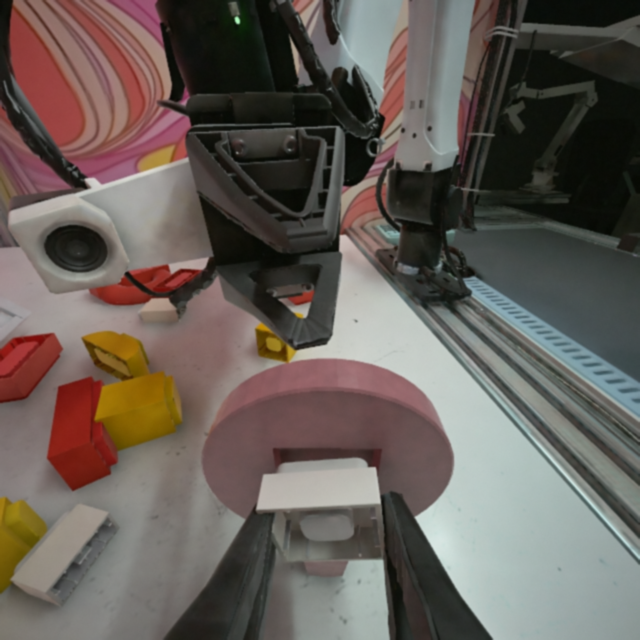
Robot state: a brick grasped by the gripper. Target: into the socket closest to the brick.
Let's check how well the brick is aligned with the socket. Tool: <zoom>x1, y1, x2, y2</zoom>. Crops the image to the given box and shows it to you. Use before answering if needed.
<zoom>230, 380, 450, 600</zoom>
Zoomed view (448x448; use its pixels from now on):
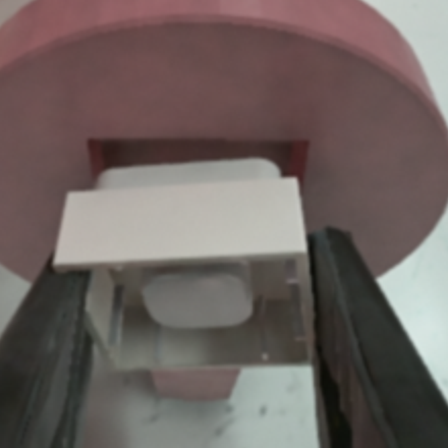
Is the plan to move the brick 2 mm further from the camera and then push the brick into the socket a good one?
Not yet. Twist the brick 9° clockwise, as seen from its tail end. Then make that move, and slide it straight in.
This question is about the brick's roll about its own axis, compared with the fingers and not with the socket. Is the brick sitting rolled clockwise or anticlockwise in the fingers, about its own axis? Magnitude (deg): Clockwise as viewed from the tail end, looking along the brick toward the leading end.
10° anticlockwise
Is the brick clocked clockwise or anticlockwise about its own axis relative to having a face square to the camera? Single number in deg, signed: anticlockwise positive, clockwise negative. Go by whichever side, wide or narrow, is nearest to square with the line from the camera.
9
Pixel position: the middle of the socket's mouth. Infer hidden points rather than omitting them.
(197, 203)
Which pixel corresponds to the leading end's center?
(197, 213)
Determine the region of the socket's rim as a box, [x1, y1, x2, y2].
[86, 138, 309, 258]
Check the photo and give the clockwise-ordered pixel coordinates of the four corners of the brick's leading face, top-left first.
(92, 167), (277, 154), (291, 254), (131, 262)
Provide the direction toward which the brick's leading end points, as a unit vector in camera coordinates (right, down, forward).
[0.03, -0.52, 0.85]
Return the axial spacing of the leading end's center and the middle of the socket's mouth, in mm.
3
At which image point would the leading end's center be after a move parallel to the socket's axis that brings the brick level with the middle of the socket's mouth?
(197, 198)
